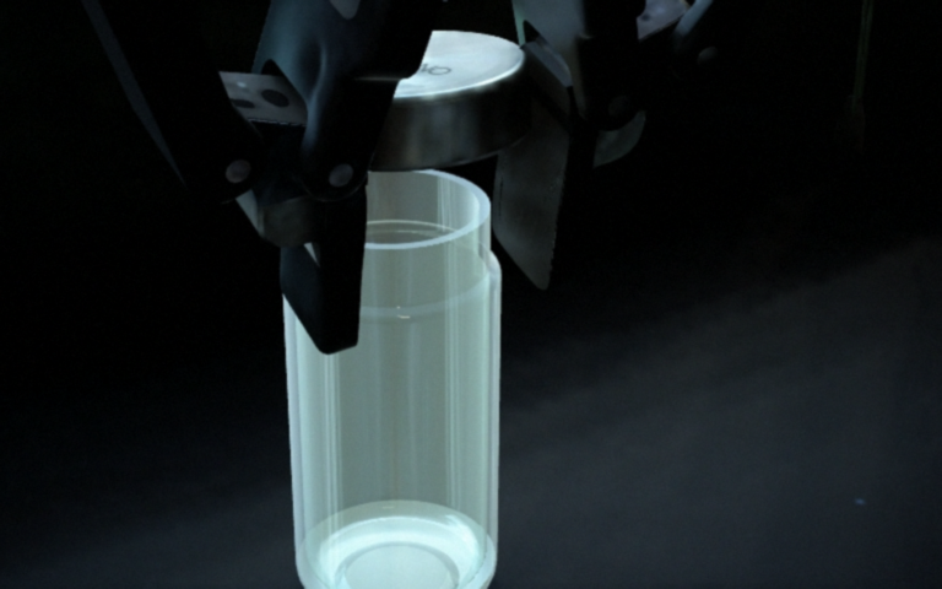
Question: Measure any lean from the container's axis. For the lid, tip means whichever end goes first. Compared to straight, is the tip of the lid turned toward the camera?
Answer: Yes

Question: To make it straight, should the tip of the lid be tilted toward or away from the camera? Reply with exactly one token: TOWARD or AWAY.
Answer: AWAY

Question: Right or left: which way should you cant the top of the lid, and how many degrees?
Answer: Right, 4 degrees

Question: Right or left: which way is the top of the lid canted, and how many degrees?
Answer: Left, 4 degrees

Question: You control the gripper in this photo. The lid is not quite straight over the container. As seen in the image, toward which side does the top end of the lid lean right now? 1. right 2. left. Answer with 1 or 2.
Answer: 2

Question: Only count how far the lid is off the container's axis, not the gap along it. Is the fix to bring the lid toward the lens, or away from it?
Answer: Away from the lens, 4.8 mm.

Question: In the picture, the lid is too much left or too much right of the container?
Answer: Too much right

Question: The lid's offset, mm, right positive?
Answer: 4.4 mm
